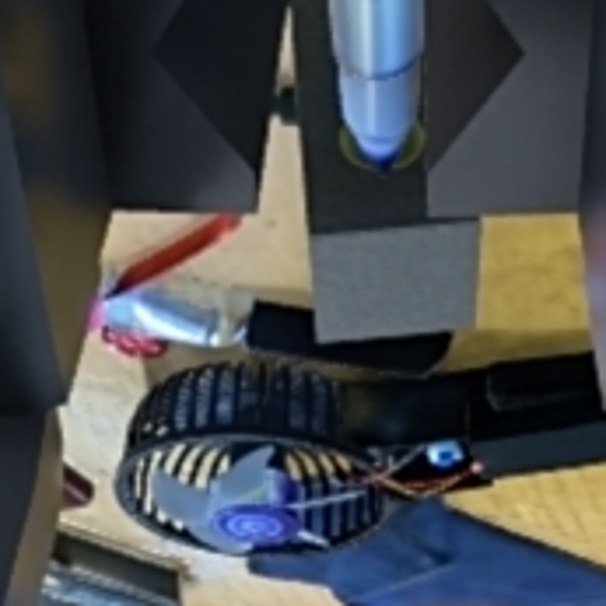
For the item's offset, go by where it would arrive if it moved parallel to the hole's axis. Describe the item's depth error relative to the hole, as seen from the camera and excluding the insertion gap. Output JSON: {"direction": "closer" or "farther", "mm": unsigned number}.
{"direction": "closer", "mm": 7}

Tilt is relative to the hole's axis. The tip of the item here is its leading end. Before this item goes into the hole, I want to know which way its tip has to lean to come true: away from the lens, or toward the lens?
Toward the lens

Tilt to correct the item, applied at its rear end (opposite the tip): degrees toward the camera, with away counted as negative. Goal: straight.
-7°

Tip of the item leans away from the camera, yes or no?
Yes
